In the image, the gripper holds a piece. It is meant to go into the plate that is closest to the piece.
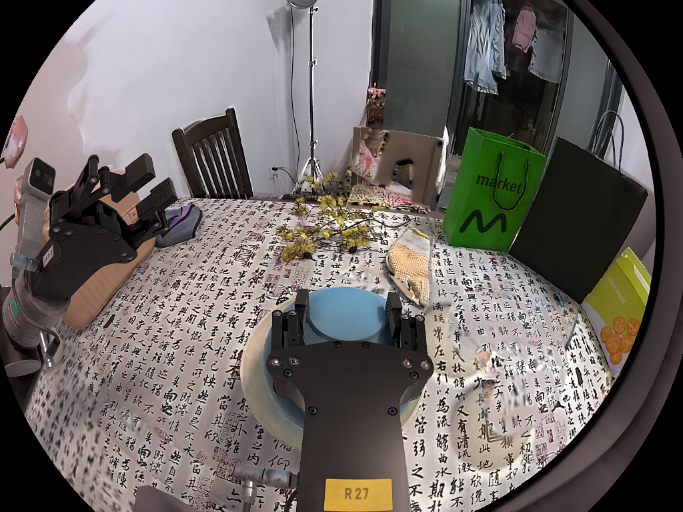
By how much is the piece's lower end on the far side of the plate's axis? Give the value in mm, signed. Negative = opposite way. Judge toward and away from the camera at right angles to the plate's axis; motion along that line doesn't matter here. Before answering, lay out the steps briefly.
Leading end at (342, 364), plate at (333, 361)
Gap along the axis ≈ 17.1 mm
Pushed straight in, it lands at (341, 370)
Its miss has a component of 8.8 px to the near side
Scale that way ≈ 0.86 px/mm
Offset = 8.8 / 0.86 = 10.2 mm
Final answer: -10.2

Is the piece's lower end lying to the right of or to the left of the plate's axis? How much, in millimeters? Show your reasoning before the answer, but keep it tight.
Leading end at (342, 364), plate at (333, 361)
Gap along the axis ≈ 17.1 mm
Pushed straight in, it lands at (341, 370)
Its miss has a component of 8.8 px right
Scale that way ≈ 0.97 px/mm
Offset = 8.8 / 0.97 = 9.1 mm
Final answer: 9.1 mm right

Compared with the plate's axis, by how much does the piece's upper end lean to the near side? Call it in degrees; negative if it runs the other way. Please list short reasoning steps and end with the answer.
If it were straight, the piece would be seen about 23° from end-on
It's seen about 33° from end-on
Its upper end leans 33 - 23 = 10° to the far side, so its leading end points to the near side
Final answer: -10

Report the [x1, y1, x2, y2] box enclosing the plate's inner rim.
[243, 291, 423, 453]

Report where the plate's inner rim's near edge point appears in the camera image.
(329, 453)

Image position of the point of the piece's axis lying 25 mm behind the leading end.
(343, 349)

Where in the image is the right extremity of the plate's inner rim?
(423, 360)

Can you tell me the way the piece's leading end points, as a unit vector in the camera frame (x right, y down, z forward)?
[-0.05, 0.85, 0.52]

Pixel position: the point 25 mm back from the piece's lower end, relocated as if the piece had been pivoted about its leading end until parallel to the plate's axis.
(343, 353)
